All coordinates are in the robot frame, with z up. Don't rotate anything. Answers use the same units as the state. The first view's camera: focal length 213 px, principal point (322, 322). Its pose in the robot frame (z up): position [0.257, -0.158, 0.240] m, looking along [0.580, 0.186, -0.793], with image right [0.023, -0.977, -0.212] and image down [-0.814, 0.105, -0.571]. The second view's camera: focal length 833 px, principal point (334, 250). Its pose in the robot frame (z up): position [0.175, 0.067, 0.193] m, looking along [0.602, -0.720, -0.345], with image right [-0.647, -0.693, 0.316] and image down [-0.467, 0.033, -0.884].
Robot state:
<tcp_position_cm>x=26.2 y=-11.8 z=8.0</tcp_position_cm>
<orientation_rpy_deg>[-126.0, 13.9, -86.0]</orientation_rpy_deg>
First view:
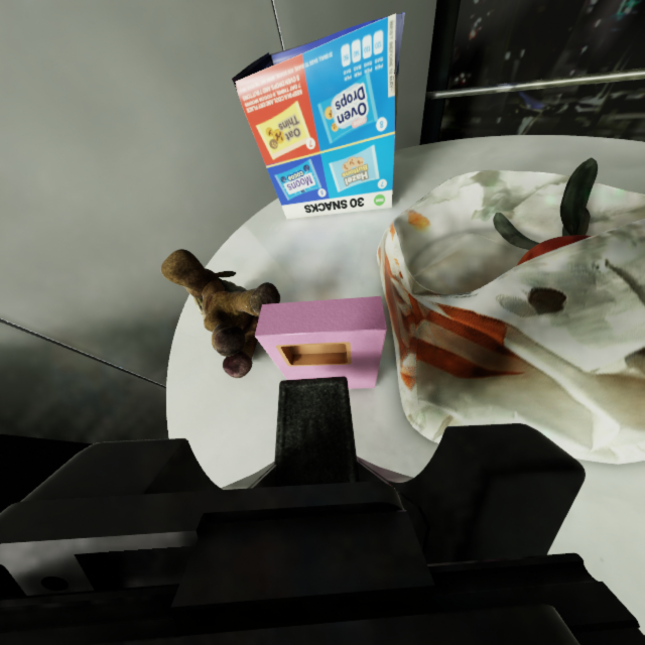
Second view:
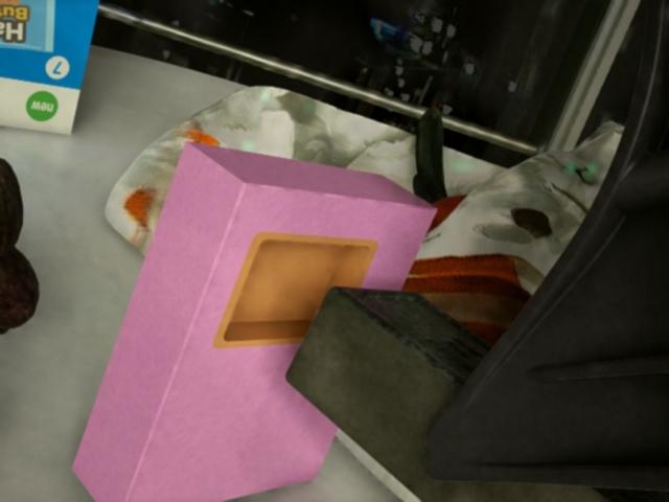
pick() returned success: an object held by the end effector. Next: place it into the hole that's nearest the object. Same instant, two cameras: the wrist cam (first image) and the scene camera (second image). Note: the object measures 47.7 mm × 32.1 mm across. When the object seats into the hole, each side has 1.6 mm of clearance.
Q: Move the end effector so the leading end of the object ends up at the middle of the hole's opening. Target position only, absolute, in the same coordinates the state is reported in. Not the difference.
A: x=28.7 y=-11.8 z=8.0
